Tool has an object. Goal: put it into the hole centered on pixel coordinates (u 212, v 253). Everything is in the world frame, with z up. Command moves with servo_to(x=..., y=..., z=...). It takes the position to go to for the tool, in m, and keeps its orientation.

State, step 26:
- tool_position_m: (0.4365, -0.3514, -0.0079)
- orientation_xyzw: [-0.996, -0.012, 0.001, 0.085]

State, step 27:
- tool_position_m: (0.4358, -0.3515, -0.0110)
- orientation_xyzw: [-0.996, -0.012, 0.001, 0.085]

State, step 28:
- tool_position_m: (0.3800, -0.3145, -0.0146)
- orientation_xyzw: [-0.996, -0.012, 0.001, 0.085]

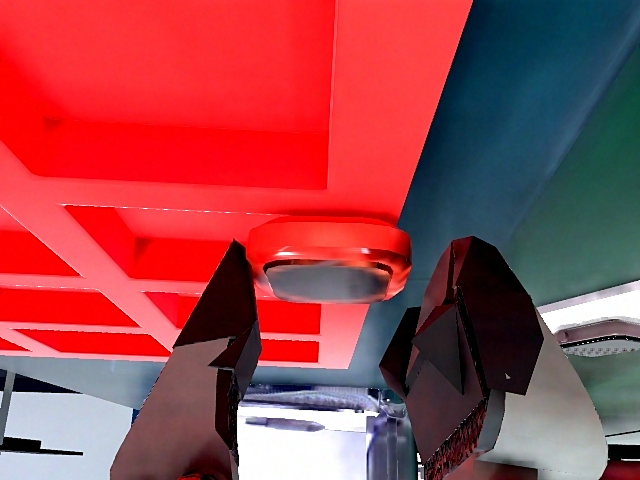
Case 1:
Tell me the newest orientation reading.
[-0.996, -0.012, 0.001, 0.085]
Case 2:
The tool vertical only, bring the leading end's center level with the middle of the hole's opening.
servo_to(x=0.3800, y=-0.3145, z=-0.0157)
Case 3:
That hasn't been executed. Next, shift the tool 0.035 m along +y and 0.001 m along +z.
servo_to(x=0.3800, y=-0.2795, z=-0.0136)
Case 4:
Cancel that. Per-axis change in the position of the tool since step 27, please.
(-0.0558, 0.0370, -0.0036)
